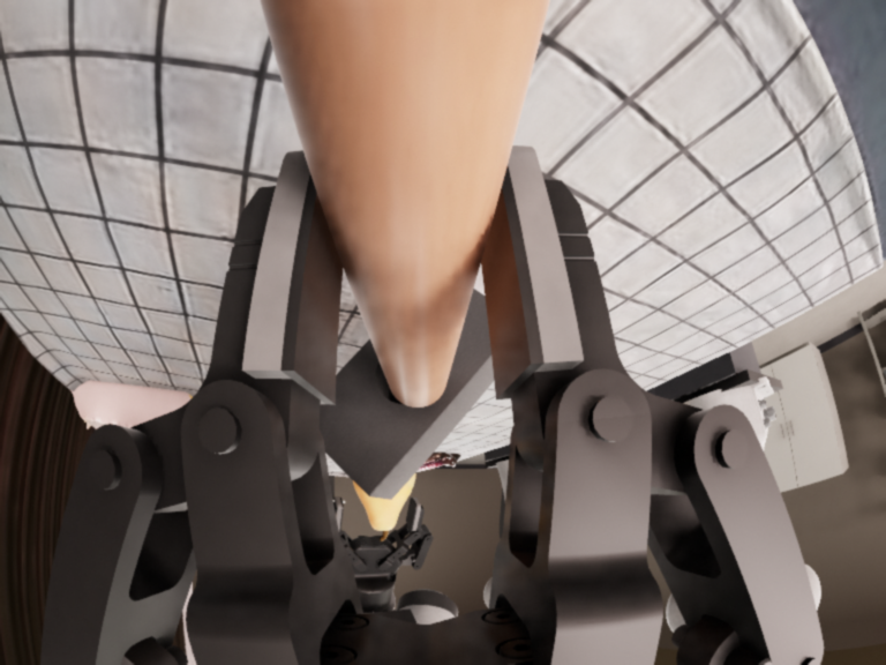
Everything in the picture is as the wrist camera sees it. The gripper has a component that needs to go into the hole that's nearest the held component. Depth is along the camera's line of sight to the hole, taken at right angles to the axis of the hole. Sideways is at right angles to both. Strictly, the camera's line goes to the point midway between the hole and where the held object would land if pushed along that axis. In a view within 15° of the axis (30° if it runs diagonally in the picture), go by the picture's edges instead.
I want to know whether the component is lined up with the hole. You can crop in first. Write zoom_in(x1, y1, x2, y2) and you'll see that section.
zoom_in(290, 270, 500, 480)
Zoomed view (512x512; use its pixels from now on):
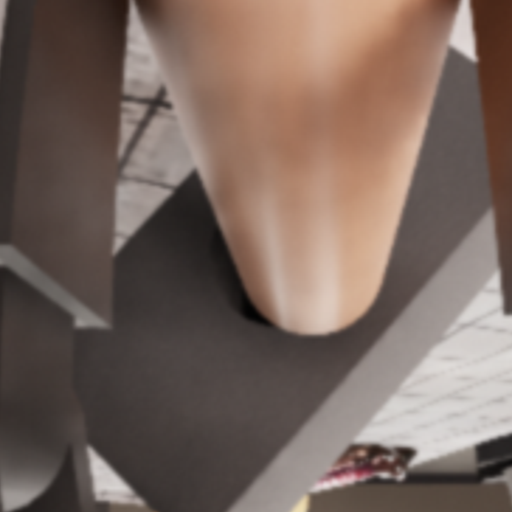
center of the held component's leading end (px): [312, 265]
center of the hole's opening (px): [285, 250]
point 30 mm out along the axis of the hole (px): [248, 186]
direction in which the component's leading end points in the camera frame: [-0.05, 0.33, 0.94]
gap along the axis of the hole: 3.0 mm
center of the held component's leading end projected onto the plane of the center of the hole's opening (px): [315, 270]
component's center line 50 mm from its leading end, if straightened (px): [248, 144]

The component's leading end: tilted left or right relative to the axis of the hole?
left

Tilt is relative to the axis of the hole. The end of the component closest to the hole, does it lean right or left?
It leans left.

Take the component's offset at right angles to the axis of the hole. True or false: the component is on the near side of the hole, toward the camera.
True

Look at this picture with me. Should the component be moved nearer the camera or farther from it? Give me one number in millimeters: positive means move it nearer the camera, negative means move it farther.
-6.4 mm

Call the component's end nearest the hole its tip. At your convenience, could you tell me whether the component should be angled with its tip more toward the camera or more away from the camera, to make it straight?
Toward

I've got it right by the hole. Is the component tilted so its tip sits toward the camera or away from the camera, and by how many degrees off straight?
Tip away from the camera, 11°
